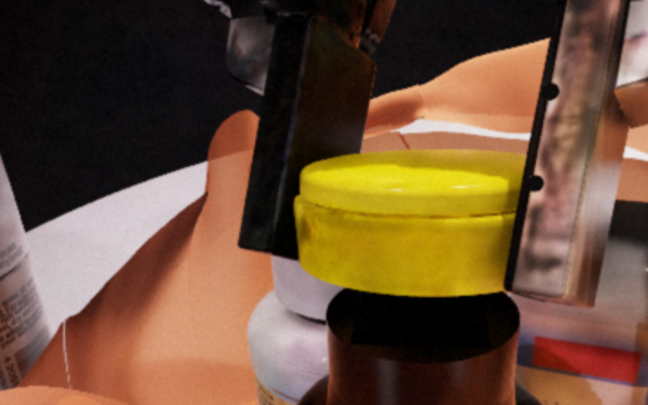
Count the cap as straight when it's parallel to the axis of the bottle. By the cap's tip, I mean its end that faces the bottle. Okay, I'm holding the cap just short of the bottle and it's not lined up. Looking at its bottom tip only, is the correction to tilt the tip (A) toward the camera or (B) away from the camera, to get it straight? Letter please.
B

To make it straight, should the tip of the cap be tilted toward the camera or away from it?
The tip should be tilted 9° away from the camera.
